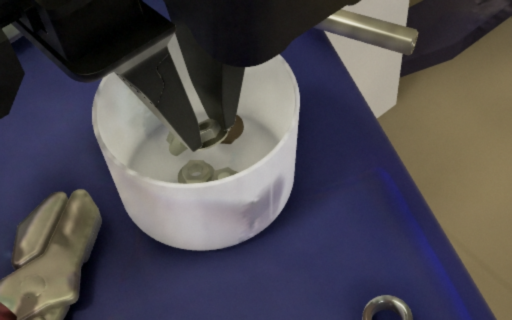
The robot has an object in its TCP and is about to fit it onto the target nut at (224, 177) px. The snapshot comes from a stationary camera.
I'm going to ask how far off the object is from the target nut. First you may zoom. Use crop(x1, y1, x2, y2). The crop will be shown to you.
crop(160, 100, 260, 200)
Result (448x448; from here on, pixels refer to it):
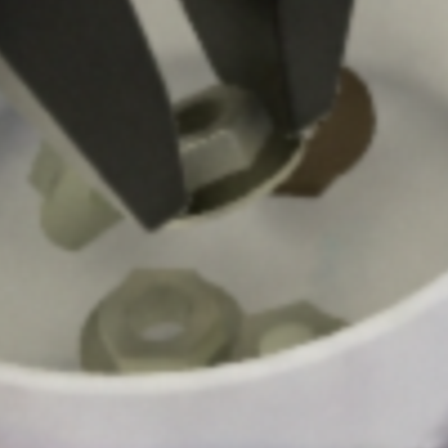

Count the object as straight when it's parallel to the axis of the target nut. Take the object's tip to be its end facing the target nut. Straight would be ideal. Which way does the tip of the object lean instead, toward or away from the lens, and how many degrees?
Toward the lens, 28°

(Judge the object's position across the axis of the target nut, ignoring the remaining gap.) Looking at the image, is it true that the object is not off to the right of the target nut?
Yes

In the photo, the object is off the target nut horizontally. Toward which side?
The left side

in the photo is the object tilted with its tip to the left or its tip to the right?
right

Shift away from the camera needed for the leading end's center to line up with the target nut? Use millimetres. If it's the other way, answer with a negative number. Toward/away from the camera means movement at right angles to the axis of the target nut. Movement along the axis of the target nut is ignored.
-4.1

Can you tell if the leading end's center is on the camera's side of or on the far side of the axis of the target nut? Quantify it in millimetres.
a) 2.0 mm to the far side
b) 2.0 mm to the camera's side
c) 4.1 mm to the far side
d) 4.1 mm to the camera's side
c

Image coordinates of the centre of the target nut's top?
x=289, y=349

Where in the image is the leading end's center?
x=222, y=175

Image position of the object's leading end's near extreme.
x=215, y=219

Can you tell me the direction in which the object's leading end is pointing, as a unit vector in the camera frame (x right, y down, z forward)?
[0.37, 0.81, 0.45]

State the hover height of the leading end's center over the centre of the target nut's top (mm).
18.6

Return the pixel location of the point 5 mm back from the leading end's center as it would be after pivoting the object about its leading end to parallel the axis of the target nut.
x=216, y=135

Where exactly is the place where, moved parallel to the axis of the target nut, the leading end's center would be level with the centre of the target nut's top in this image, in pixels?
x=243, y=313
